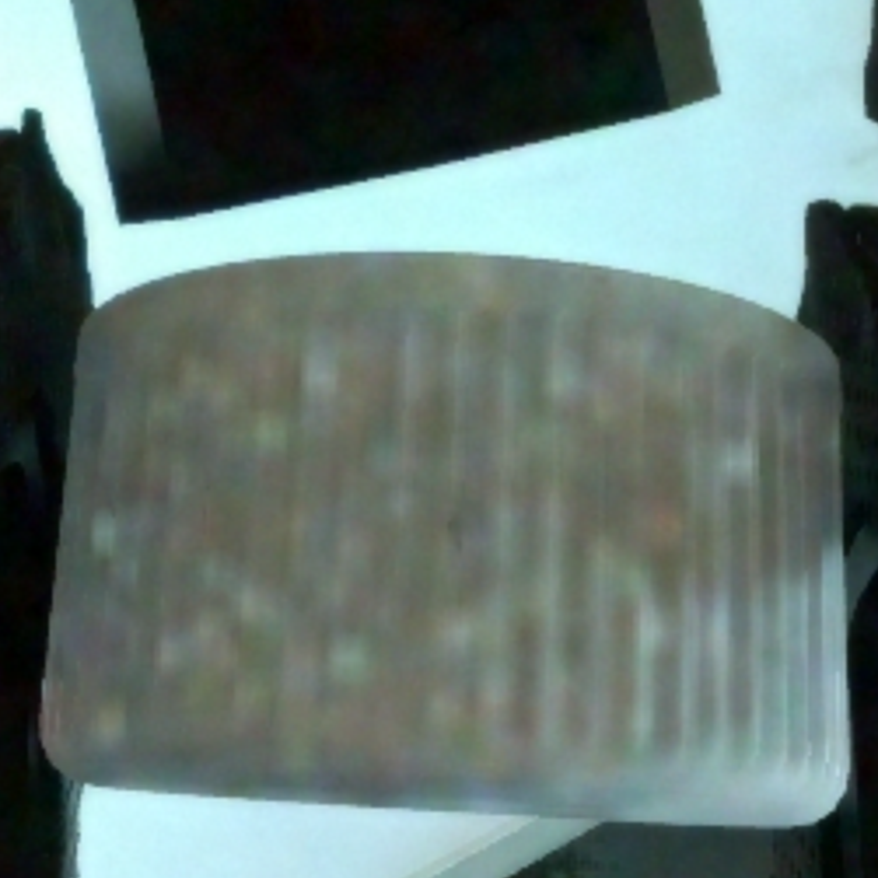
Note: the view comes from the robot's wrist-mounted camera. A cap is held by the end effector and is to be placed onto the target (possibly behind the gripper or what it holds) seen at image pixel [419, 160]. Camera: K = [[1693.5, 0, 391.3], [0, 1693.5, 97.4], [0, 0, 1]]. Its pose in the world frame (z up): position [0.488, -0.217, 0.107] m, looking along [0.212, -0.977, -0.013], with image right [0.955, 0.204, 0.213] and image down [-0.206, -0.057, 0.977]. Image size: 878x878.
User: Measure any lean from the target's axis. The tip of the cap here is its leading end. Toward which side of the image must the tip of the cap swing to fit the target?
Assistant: Left

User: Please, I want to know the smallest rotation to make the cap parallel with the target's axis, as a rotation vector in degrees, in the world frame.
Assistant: [19, 19, 0]

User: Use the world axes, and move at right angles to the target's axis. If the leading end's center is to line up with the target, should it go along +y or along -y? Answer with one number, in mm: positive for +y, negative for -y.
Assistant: +0.1

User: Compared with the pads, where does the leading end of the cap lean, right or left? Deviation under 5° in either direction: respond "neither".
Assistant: neither

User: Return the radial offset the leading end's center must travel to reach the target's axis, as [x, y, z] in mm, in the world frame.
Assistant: [0.4, 0.1, 0.0]

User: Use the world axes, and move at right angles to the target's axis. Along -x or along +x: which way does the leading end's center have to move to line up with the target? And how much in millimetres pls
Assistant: +x, 0.4 mm

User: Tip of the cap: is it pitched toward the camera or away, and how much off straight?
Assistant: Away, 24°

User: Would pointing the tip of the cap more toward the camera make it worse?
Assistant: No

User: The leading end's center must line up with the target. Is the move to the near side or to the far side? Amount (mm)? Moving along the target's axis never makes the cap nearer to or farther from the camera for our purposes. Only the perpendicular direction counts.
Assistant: Unclear from this view: somewhere between 5.0 mm to the near side and 17.0 mm to the far side. I'd look again from closer, or from another side.
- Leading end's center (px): (455, 368)
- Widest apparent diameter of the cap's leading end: 759 px
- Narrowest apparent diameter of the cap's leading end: 195 px
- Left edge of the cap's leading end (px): (91, 357)
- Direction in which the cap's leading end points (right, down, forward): [0.05, -0.92, 0.40]
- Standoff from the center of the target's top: 8.6 mm
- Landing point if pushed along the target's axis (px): (410, 162)
